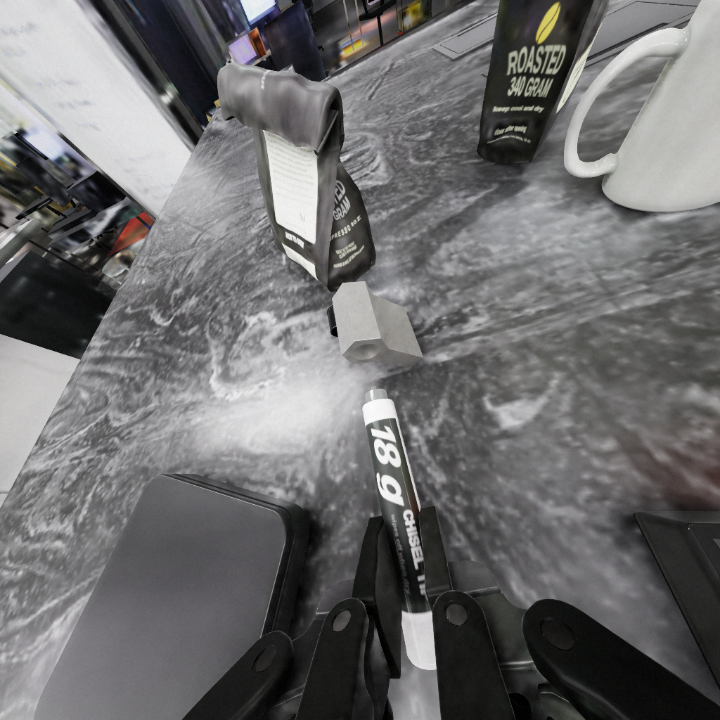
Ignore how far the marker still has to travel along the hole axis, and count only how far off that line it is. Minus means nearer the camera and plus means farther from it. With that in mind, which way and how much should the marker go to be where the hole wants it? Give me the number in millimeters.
+4.9 mm
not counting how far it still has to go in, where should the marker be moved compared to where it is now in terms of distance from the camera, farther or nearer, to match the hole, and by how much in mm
farther, 4.9 mm
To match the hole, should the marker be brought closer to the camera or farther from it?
Farther
